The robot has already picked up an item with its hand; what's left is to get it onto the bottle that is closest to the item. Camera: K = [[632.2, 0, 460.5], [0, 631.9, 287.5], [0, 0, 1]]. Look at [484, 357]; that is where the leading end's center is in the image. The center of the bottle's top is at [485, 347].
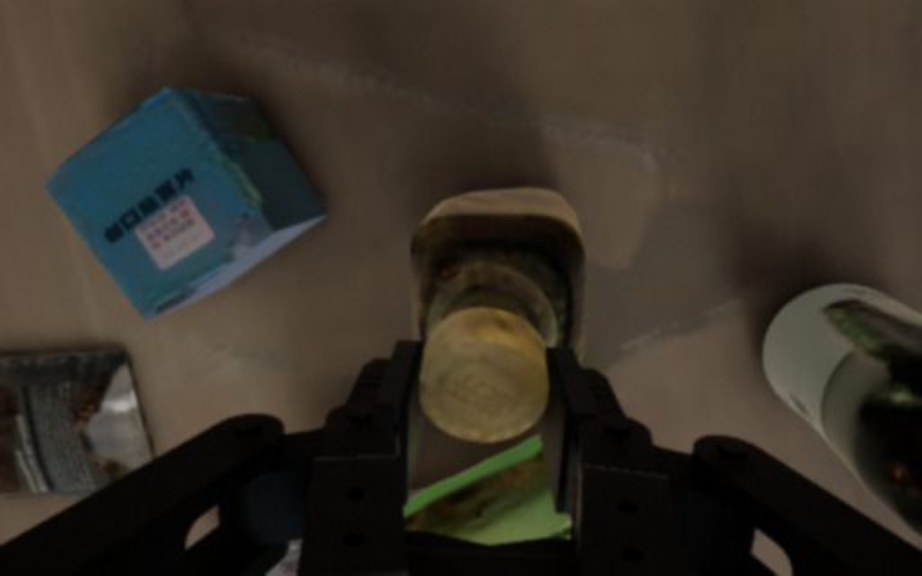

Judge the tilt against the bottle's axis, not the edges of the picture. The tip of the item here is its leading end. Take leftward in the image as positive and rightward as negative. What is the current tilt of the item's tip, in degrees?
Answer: 9°
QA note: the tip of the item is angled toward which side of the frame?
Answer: Left
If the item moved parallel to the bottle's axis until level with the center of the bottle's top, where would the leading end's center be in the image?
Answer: [486, 349]
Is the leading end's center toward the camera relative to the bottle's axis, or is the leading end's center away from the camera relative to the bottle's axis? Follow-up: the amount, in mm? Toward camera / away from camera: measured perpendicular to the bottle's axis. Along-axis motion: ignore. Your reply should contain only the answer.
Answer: Away, 0.3 mm
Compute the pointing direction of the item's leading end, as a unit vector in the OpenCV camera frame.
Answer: [0.01, -0.47, 0.88]
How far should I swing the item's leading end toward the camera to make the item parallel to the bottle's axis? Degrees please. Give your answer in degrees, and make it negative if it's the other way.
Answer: -14
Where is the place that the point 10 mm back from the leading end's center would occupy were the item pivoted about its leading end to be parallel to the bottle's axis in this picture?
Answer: [481, 372]
